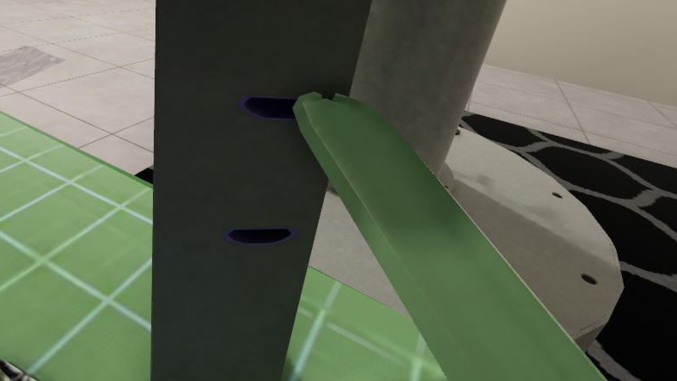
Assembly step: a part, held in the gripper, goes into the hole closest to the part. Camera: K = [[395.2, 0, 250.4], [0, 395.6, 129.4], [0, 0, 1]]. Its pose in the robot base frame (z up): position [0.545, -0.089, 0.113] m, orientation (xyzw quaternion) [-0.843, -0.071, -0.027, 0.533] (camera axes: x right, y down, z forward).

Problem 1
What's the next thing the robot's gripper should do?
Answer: Tilt the part's tail end 3° toward the top of the picture, pivoting on its leading end. Shift the part 3 mm to the left and 8 mm toward the bottom of the picture. Then slide it straight in.
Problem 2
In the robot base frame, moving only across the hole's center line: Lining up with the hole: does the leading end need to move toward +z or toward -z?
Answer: -z
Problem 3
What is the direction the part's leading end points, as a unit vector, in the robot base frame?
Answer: [-0.25, 0.97, 0.06]
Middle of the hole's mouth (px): (280, 108)
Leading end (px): (323, 98)
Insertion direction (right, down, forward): [-0.16, -0.45, 0.88]
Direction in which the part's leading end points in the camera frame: [-0.15, -0.50, 0.85]
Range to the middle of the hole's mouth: 8.4 cm
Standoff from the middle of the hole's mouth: 16 mm
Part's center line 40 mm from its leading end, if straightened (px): (486, 287)
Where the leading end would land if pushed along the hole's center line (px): (298, 69)
